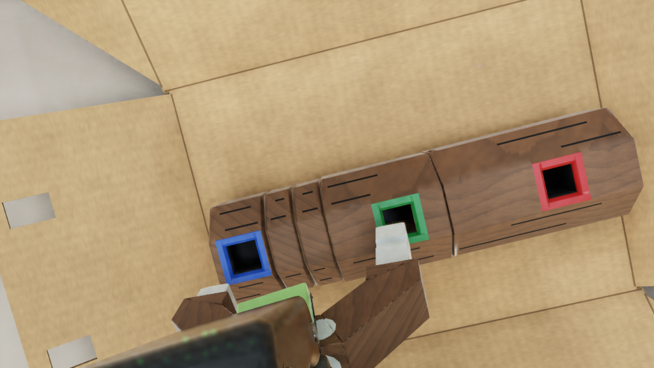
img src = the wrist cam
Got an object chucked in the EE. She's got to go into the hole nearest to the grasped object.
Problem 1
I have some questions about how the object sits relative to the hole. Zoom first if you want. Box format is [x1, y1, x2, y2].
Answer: [320, 190, 450, 320]
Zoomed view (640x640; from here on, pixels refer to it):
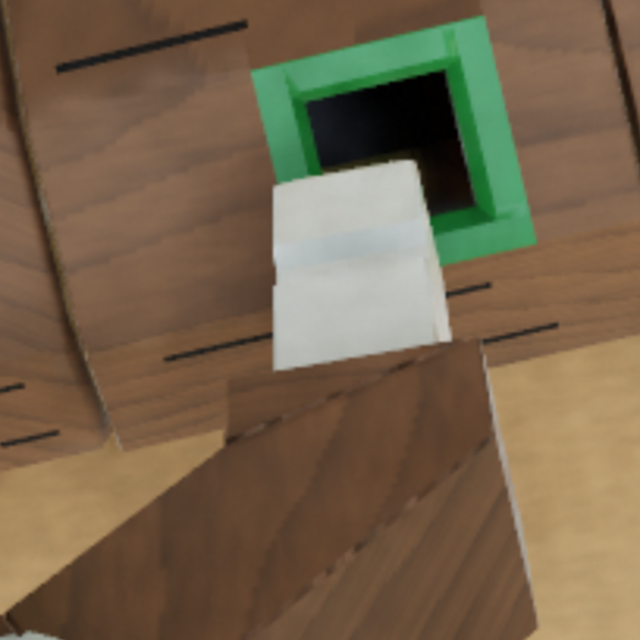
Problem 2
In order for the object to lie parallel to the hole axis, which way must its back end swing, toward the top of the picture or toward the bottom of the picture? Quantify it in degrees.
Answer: 18° up
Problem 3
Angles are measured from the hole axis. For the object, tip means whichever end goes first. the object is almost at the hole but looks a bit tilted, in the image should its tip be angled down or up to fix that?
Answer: its tip should be angled down.
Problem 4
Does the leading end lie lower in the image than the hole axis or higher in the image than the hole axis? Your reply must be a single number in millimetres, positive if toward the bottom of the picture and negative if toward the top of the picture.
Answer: 3.4
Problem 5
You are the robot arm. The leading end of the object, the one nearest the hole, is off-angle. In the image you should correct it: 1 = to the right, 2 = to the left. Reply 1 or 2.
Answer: 2
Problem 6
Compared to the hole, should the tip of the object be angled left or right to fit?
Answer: Left.
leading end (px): [356, 214]
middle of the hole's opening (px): [393, 157]
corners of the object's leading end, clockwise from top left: [285, 174], [403, 151], [427, 253], [311, 274]
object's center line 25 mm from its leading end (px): [368, 378]
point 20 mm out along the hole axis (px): [424, 202]
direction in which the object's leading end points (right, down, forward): [0.10, -0.39, 0.91]
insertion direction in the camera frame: [0.04, -0.09, 0.99]
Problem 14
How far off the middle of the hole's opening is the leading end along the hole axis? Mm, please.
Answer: Hard to tell when looking along the axis: roughly 0 to 12 mm. A side view would help.
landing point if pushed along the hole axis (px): [346, 195]
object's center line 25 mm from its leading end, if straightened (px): [392, 282]
